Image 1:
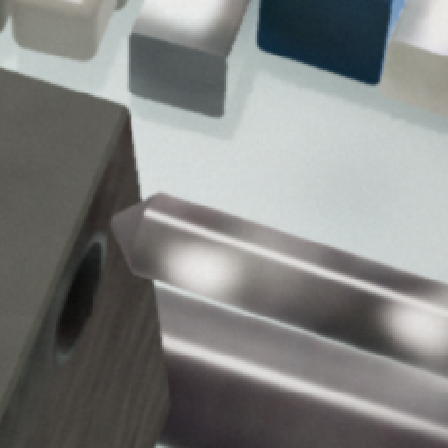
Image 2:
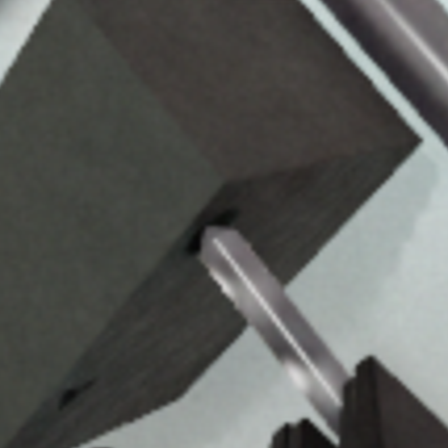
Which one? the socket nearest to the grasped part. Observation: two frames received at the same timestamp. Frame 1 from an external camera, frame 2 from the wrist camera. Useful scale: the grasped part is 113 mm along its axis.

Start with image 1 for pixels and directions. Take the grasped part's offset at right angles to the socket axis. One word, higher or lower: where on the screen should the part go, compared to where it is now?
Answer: lower
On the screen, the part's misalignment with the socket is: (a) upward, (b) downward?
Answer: (a) upward
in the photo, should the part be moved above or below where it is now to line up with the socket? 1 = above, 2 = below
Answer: 2
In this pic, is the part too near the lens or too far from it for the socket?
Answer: Too near
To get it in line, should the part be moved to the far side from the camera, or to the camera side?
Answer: To the far side from the camera, 5.8 mm.
